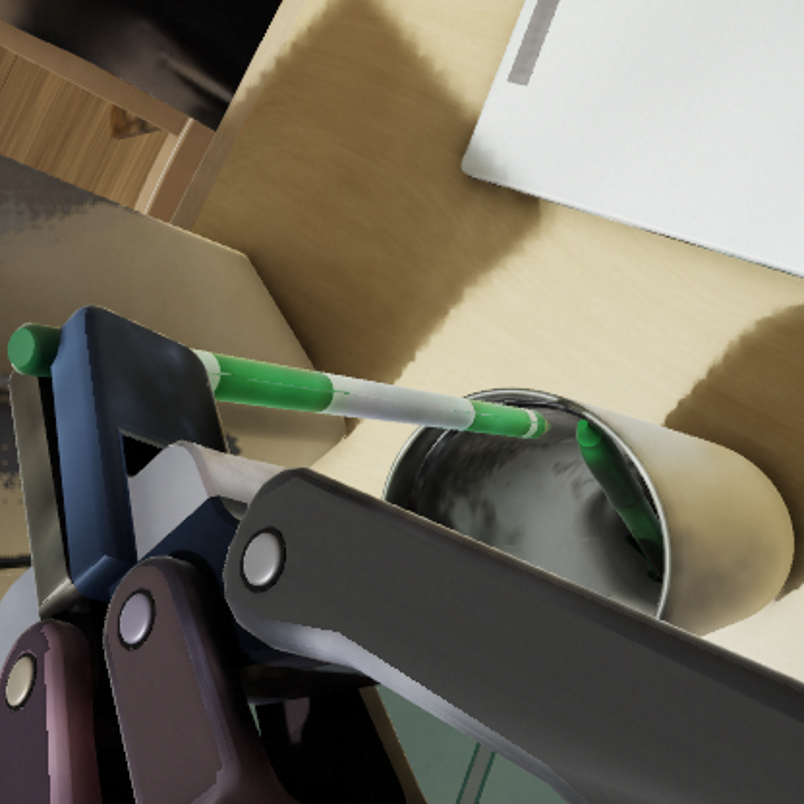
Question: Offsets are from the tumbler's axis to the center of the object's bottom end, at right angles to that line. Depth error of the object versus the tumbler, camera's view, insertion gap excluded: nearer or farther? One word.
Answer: nearer

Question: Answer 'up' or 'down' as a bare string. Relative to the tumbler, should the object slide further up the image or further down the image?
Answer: down

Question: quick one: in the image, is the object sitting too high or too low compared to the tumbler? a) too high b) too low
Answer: a

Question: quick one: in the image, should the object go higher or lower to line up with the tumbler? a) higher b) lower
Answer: b
